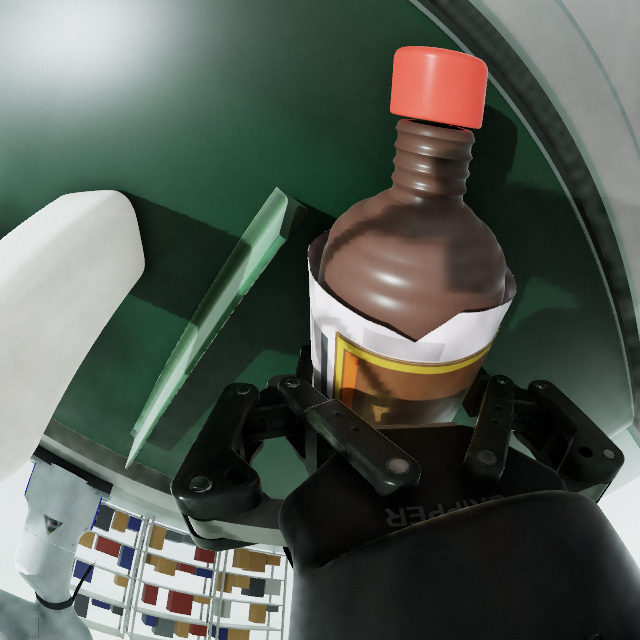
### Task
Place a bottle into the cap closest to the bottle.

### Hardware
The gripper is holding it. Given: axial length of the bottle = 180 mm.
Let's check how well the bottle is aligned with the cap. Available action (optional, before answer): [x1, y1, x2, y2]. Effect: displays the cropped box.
[350, 70, 620, 340]
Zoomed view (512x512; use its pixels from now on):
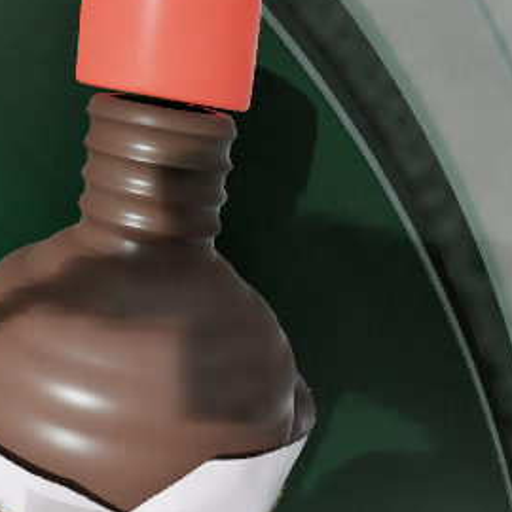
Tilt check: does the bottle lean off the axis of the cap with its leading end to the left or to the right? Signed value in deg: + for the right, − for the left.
0
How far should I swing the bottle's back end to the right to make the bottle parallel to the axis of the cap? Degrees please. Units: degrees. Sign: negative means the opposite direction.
0
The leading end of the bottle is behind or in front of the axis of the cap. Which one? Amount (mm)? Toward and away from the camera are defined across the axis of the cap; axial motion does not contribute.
Unclear from this view: somewhere between 18.0 mm in front and 9.0 mm behind. A closer look or another angle would help.
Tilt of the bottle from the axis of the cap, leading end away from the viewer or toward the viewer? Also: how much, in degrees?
0°
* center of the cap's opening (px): (162, 92)
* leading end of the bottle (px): (164, 103)
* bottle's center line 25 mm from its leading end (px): (145, 246)
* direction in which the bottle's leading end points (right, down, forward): [0.00, -0.76, -0.65]
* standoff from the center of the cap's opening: 1.7 mm
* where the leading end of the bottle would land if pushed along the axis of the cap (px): (165, 93)
